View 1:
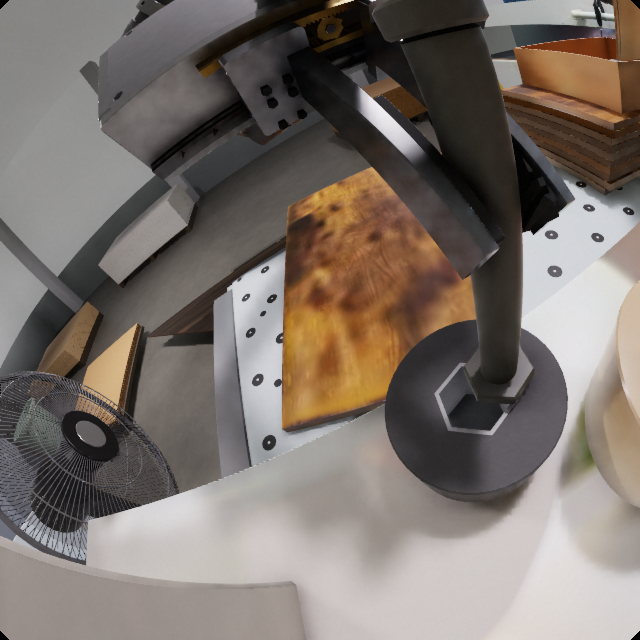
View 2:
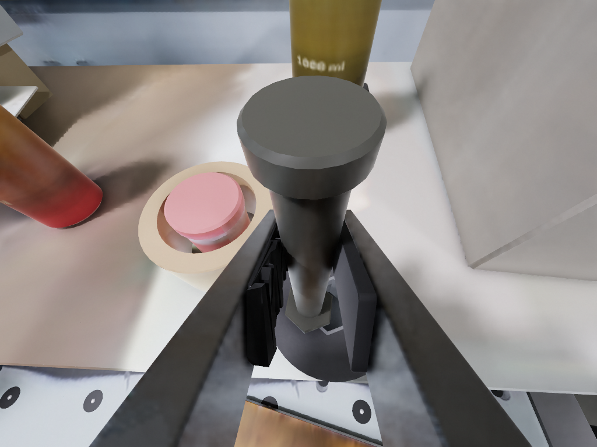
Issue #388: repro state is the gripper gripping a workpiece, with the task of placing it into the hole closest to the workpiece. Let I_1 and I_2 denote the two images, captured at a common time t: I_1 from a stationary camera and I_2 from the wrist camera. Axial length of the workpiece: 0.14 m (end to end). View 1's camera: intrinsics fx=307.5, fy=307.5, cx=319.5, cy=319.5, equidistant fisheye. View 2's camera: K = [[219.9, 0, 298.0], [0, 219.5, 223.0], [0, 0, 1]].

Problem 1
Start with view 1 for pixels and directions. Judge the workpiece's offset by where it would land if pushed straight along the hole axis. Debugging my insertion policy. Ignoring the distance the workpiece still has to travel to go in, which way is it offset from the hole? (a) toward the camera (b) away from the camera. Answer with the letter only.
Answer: b

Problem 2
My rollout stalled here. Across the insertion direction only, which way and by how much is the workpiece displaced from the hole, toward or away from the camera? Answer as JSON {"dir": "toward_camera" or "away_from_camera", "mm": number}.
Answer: {"dir": "away_from_camera", "mm": 10.3}

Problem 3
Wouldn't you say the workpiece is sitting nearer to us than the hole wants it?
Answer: No

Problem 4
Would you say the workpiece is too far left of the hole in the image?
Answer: No

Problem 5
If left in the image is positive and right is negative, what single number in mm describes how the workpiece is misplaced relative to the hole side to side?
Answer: -11.0 mm

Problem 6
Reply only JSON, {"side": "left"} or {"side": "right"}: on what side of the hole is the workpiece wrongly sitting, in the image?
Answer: {"side": "right"}
